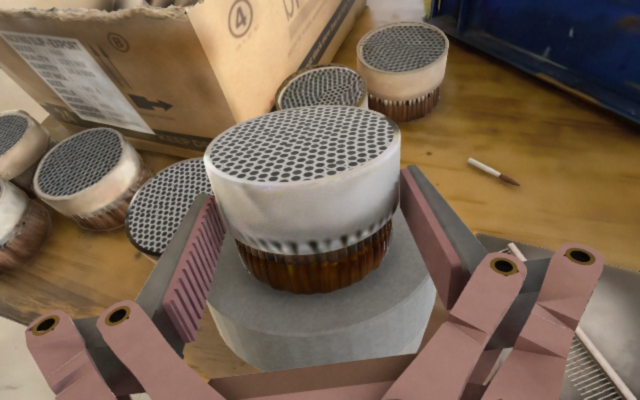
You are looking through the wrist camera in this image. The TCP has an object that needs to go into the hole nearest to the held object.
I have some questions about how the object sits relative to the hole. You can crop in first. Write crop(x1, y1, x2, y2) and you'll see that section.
crop(180, 60, 520, 400)
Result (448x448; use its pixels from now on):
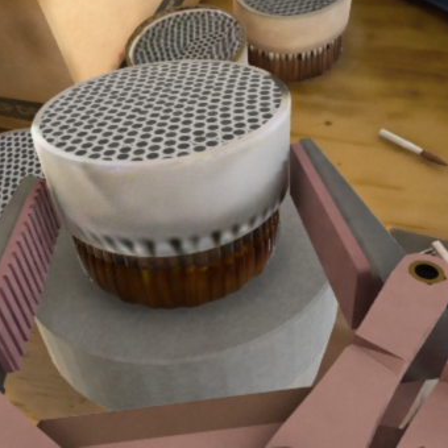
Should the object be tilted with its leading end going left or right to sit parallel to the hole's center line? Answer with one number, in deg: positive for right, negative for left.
1
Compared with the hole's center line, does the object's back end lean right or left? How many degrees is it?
1 deg right
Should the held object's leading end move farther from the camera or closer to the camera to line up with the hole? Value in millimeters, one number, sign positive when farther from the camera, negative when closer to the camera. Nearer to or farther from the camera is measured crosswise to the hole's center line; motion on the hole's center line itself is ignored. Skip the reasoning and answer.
8
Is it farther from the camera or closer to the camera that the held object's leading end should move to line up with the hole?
farther
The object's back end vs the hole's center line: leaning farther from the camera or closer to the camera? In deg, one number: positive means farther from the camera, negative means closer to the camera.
-1
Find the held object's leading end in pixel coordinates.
(178, 236)
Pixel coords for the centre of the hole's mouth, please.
(178, 228)
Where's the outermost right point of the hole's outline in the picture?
(277, 211)
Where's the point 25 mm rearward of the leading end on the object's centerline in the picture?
(171, 182)
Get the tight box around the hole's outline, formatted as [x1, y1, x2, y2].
[78, 175, 280, 304]
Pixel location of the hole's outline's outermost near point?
(190, 303)
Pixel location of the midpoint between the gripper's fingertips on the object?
(169, 166)
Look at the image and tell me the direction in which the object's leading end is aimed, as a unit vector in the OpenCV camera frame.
[0.11, 0.83, 0.54]
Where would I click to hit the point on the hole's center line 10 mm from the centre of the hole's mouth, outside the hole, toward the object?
(175, 208)
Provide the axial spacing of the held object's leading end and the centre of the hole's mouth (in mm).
2
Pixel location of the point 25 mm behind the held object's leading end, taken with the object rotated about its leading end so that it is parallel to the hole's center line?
(170, 182)
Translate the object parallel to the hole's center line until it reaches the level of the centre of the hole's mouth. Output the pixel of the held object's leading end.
(179, 241)
